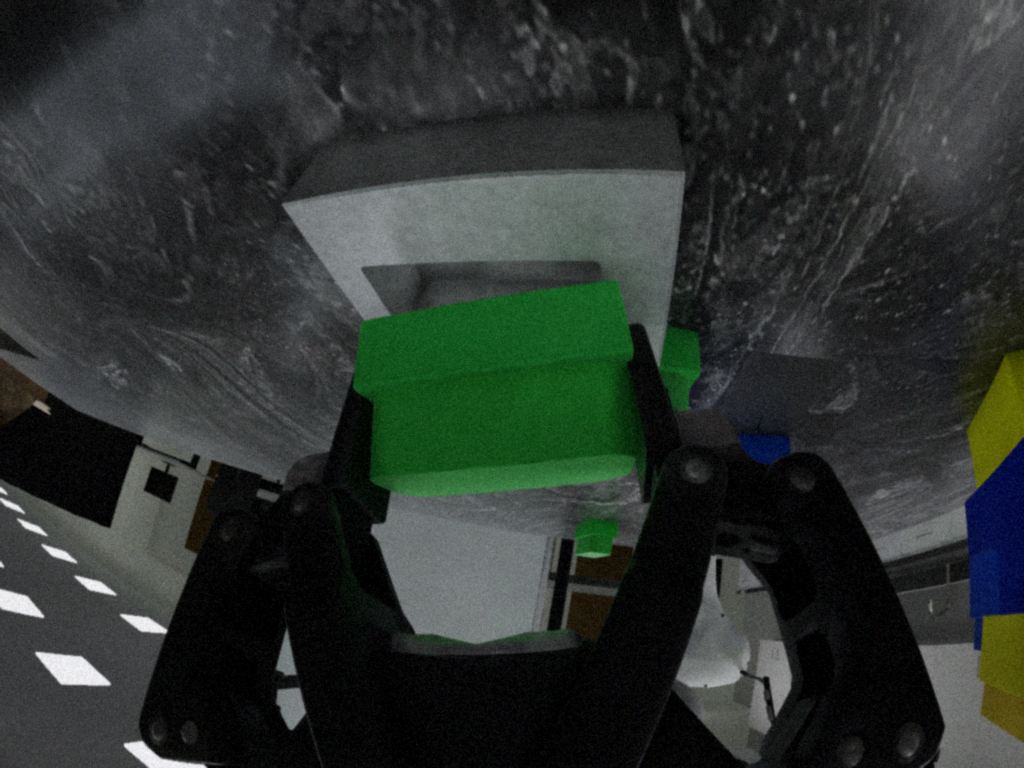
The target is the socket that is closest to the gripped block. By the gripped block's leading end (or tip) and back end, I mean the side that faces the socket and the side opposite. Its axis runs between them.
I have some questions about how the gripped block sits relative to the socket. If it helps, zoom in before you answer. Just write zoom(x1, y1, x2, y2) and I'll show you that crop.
zoom(200, 0, 780, 580)
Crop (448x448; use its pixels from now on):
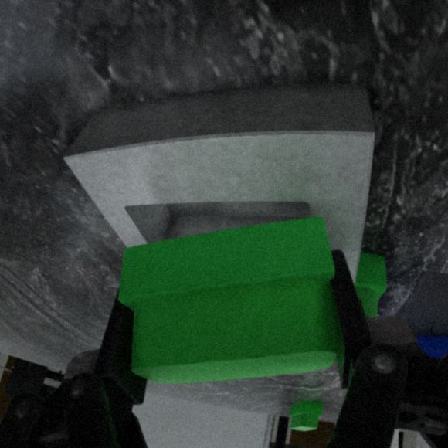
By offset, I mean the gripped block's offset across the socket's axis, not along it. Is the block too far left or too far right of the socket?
right
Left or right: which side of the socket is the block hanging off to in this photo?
right
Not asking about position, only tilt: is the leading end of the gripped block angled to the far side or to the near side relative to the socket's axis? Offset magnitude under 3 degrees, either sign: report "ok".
ok
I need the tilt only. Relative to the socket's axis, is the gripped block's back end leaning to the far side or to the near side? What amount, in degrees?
Far side, 1 degree
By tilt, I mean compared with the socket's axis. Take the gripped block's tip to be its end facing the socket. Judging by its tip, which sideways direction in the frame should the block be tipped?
Right
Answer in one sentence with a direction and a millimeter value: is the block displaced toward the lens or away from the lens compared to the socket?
It is displaced 2.6 mm toward the lens.
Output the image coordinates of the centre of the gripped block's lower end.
(228, 256)
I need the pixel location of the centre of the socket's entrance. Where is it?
(219, 233)
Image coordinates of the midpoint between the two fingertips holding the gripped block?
(233, 276)
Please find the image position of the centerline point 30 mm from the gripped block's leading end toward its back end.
(233, 342)
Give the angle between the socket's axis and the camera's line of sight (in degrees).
54 degrees
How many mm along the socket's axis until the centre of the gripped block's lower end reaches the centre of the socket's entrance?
10.2 mm
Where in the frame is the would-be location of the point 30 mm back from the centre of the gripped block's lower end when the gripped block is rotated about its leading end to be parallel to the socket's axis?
(209, 339)
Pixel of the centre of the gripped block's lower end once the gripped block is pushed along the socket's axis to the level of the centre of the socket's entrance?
(234, 232)
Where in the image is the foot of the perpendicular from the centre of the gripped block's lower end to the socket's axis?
(213, 257)
